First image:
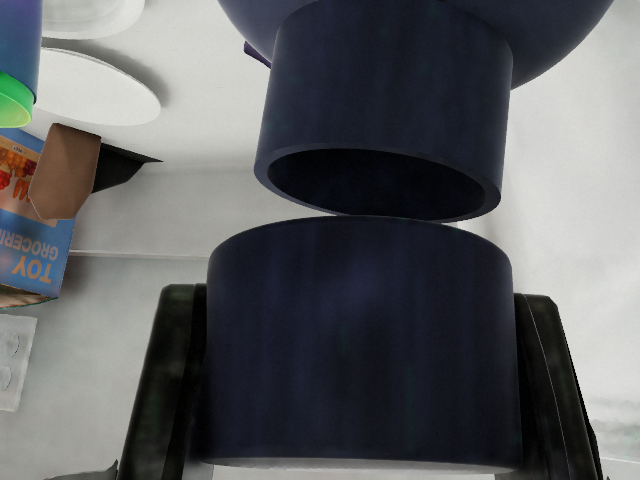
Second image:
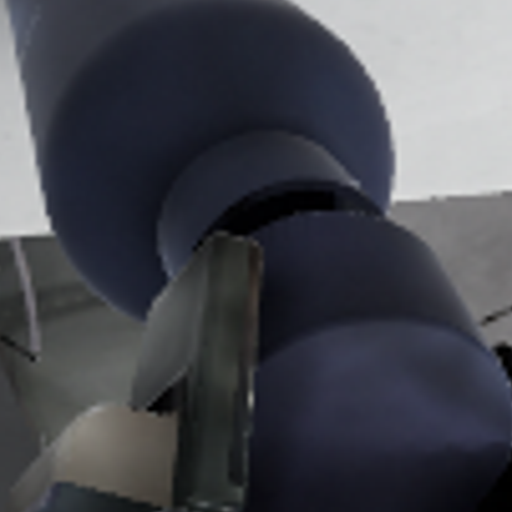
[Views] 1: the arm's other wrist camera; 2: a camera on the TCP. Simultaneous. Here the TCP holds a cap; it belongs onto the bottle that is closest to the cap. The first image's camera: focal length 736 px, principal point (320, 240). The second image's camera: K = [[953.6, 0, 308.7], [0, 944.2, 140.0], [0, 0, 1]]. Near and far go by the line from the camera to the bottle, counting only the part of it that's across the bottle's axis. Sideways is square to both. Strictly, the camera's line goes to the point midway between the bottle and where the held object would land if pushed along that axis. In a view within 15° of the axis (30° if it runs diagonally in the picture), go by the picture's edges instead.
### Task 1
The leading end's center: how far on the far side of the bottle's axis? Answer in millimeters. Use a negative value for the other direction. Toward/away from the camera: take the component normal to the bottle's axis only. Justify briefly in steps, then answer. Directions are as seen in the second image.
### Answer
The second image: leading end at (319, 329), bottle at (294, 280)
The first image: leading end at (358, 266), bottle at (375, 189)
Let g be the gap along the axis, d the offset away from the second image's camera, and s the offset to the right in the second image
s ≈ -0.7 mm
In the second image it looks 8.4 mm out along the axis: 0.57 g + 0.82 d = 8.4
In the first image it looks 11.3 mm out along the axis: 0.95 g - 0.18 d + 0.25 s = 11.3
Solving: g = 12.4 mm, d = 1.6 mm
So: 1.6

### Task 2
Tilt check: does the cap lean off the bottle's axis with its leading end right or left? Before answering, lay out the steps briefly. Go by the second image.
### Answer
Leading end at (319, 329)
20 mm back along its center line: (347, 417)
If it were straight, that would be at (369, 408)
The difference has a component of 22.7 px left
At about 7.54 px/mm, that's 22.7 / 7.54 = 3.0 mm
Its tail end leans asin(3.0 / 20) = 9° that way, so its leading end points right
So: right
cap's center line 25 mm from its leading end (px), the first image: (355, 448)
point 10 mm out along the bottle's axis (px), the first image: (366, 254)
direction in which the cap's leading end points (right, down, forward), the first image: [0.03, -0.94, 0.33]
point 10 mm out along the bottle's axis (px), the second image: (314, 312)
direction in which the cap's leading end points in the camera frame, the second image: [-0.18, -0.41, 0.90]
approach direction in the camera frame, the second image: [-0.32, -0.36, 0.88]
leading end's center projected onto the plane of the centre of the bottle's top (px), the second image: (294, 289)
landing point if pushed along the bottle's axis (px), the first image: (369, 185)
